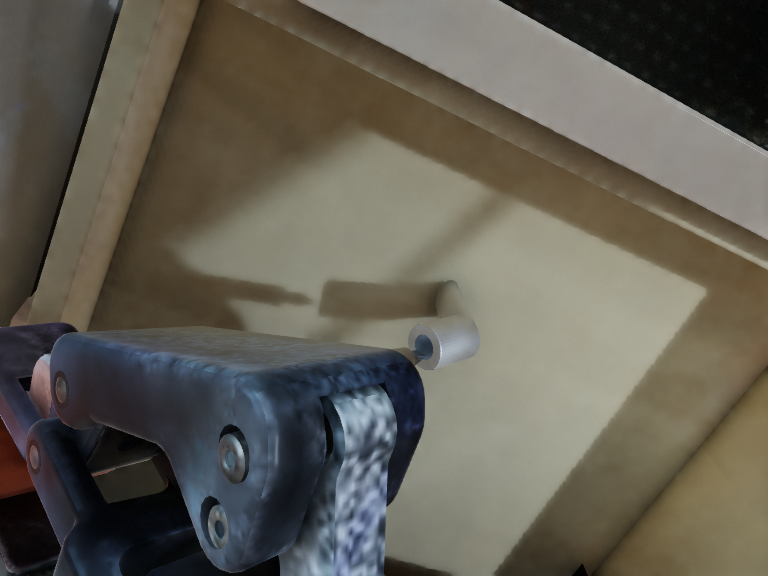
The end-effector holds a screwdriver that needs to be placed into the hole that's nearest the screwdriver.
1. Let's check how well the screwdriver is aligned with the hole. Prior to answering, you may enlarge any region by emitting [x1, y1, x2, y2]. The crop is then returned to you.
[390, 300, 490, 400]
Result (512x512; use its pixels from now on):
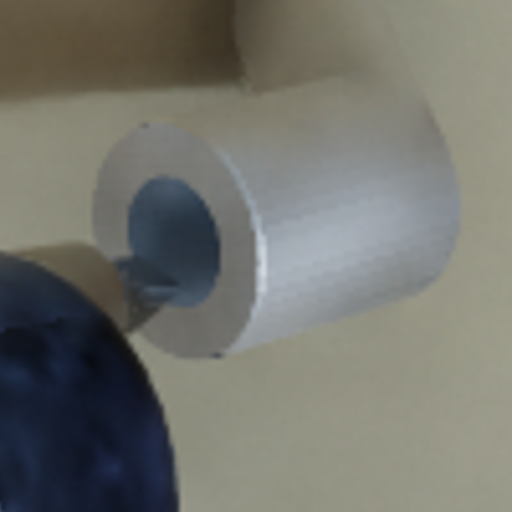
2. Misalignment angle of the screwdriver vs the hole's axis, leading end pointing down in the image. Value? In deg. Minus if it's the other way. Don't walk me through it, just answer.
4
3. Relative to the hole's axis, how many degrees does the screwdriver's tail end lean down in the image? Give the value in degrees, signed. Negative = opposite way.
-4
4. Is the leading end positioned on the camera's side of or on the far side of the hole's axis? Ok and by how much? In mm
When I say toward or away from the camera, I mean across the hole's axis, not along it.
Camera's side, 1.3 mm
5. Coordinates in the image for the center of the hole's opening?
(173, 241)
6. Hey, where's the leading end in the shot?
(176, 288)
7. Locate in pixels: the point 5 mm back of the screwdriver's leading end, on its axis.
(134, 295)
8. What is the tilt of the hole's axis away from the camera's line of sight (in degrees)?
48°
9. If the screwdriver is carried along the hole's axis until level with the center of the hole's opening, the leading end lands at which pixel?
(196, 282)
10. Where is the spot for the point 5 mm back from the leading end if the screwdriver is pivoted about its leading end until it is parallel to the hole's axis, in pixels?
(128, 302)
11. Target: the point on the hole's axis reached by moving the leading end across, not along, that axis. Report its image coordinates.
(153, 247)
